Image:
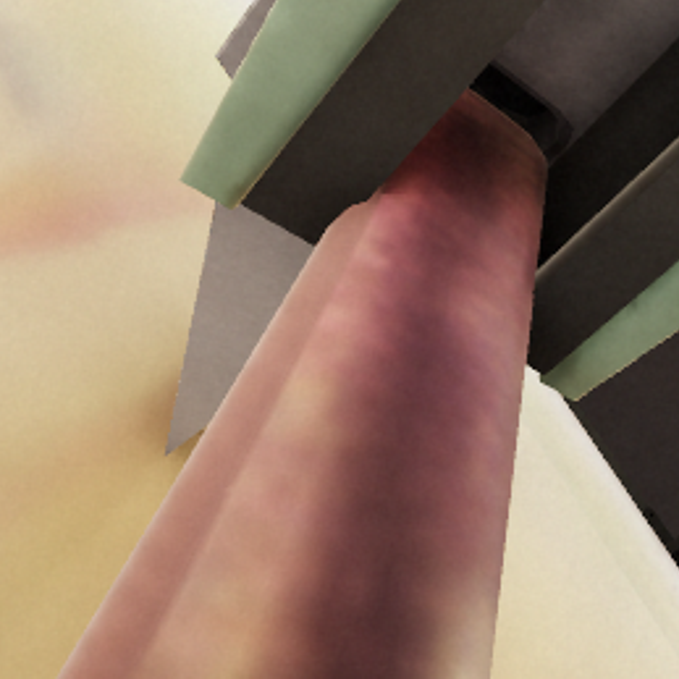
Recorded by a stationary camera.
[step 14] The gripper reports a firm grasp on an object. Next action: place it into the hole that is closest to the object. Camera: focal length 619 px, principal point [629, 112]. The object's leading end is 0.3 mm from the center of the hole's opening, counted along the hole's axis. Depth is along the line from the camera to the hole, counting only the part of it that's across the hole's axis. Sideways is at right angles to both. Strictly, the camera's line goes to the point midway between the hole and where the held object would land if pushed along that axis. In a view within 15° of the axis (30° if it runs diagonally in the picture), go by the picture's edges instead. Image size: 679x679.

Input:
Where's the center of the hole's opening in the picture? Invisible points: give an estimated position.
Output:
[488, 106]
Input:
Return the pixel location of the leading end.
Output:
[477, 122]
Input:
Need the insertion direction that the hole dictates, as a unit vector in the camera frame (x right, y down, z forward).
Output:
[-0.06, -0.46, 0.88]
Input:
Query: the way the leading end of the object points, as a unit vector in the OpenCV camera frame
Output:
[-0.06, -0.46, 0.88]
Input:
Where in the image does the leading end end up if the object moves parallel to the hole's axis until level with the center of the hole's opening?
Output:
[477, 121]
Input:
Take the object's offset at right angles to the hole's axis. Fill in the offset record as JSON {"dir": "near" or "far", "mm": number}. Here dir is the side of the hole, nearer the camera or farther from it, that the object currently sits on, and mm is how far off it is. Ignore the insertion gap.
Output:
{"dir": "far", "mm": 2.5}
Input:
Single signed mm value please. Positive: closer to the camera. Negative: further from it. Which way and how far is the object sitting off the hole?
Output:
-2.5
